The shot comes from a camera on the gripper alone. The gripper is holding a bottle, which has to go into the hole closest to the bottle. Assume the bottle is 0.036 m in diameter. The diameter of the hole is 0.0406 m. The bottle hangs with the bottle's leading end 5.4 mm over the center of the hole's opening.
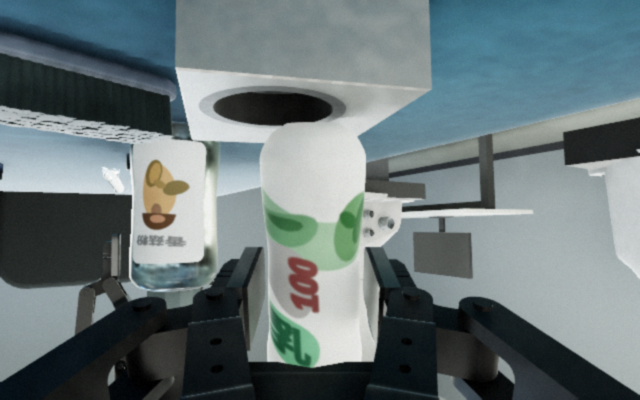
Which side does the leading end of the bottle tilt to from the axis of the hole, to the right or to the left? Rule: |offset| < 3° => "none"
none
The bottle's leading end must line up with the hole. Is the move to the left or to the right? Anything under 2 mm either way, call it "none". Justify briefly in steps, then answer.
Leading end at [312, 123], hole at [273, 110]
Gap along the axis ≈ 5.4 mm
Pushed straight in, it lands at [312, 107]
Its miss has a component of 38.6 px to the right
Scale that way ≈ 2.94 px/mm
Offset = 38.6 / 2.94 = 13.1 mm
=> Left
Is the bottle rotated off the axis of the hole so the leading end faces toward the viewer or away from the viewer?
Toward
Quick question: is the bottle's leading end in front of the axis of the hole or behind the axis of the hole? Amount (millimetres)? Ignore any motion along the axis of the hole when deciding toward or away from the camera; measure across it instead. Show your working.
Leading end at [312, 123], hole at [273, 110]
Gap along the axis ≈ 5.4 mm
Pushed straight in, it lands at [312, 107]
Its miss has a component of 3.8 px toward the viewer
Scale that way ≈ 0.86 px/mm
Offset = 3.8 / 0.86 = 4.4 mm
=> In front, 4.4 mm
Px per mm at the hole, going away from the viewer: 0.8
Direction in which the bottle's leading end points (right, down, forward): [0.00, -0.97, -0.23]
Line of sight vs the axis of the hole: 74°
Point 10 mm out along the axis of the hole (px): [274, 139]
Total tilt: 17°
